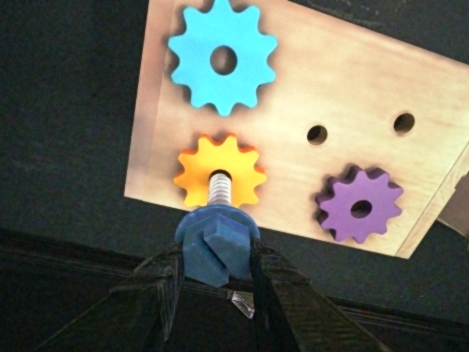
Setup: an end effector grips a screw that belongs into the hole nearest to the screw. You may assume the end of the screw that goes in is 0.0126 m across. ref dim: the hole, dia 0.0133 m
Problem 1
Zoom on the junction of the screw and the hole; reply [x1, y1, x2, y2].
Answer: [180, 150, 280, 250]
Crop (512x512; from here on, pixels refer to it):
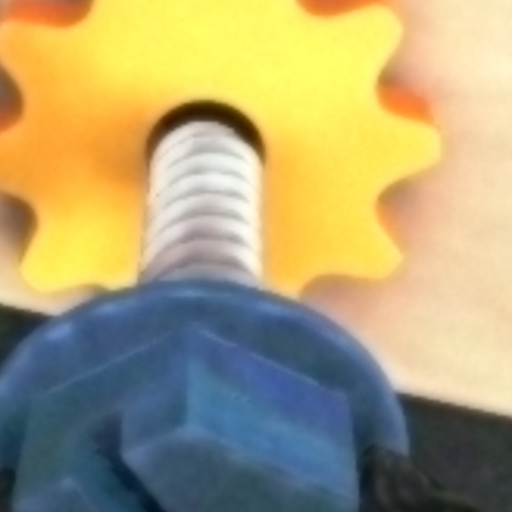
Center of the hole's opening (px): [205, 156]
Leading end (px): [200, 163]
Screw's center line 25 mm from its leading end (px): [193, 295]
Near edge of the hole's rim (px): [207, 101]
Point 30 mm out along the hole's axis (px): [199, 289]
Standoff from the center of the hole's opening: 2 mm
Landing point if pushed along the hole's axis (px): [200, 155]
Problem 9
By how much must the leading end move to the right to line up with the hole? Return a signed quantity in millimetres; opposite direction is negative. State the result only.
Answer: 0
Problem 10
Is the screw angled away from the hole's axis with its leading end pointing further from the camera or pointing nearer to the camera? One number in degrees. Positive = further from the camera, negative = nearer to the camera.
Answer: -6
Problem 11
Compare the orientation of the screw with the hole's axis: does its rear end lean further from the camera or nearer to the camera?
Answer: Further
